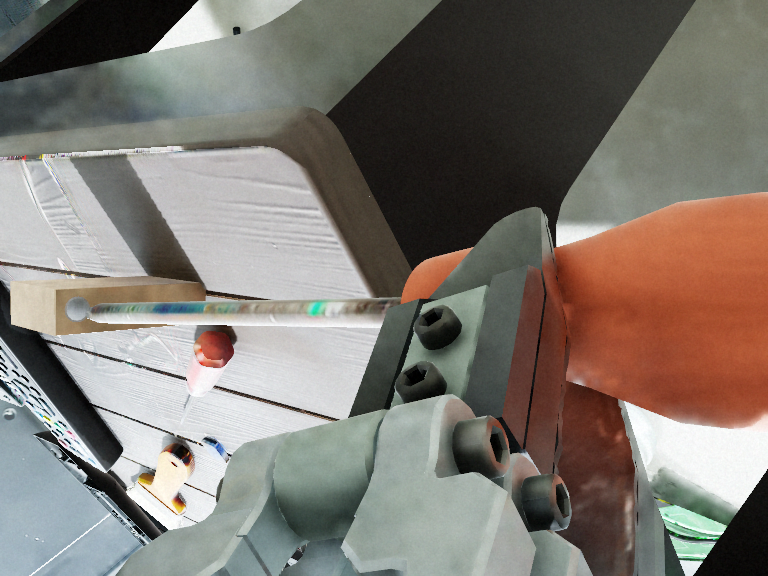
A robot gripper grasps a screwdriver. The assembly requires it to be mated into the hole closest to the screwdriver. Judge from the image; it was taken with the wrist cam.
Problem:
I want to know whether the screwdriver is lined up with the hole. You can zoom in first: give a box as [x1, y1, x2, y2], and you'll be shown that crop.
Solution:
[60, 260, 160, 360]
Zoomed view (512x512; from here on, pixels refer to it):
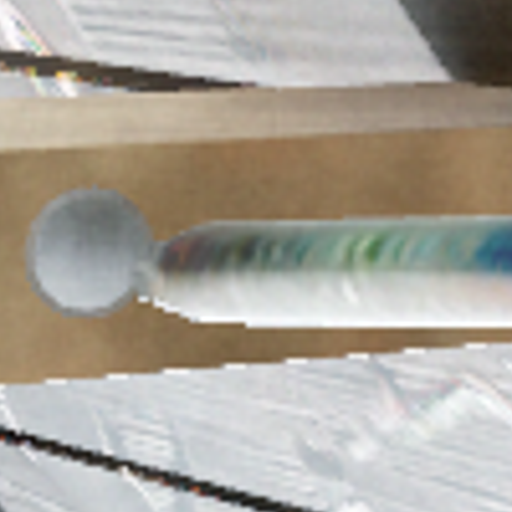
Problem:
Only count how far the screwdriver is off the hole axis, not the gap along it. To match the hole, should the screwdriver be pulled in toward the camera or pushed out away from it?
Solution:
Pulled in
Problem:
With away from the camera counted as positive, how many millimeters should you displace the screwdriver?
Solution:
-1.5 mm
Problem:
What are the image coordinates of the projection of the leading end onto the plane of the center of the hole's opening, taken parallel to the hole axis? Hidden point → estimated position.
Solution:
(111, 267)
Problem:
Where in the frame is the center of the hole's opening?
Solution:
(89, 253)
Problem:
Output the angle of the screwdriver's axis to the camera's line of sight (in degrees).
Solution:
24 deg
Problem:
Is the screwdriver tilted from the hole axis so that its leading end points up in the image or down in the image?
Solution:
Down
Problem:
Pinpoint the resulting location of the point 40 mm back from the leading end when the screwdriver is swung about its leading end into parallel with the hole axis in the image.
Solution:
(490, 349)
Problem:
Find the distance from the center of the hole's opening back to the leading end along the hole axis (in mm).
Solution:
3.0 mm
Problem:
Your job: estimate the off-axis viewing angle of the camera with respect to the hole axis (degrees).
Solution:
26 deg
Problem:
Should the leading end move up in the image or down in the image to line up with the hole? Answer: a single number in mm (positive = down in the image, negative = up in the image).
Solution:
-0.5
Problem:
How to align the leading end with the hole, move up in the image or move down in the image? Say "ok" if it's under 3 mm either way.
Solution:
ok
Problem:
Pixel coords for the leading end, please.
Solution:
(134, 272)
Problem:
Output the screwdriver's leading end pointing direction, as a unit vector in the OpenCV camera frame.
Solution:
[-0.69, 0.02, 0.73]
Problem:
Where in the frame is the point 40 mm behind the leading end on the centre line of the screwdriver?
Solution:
(472, 272)
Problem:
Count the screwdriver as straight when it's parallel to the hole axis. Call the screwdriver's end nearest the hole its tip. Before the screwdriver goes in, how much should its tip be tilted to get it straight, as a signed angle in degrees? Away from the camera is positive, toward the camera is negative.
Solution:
-3°
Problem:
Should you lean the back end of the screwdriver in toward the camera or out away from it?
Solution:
away
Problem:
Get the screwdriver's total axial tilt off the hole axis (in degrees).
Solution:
6 deg
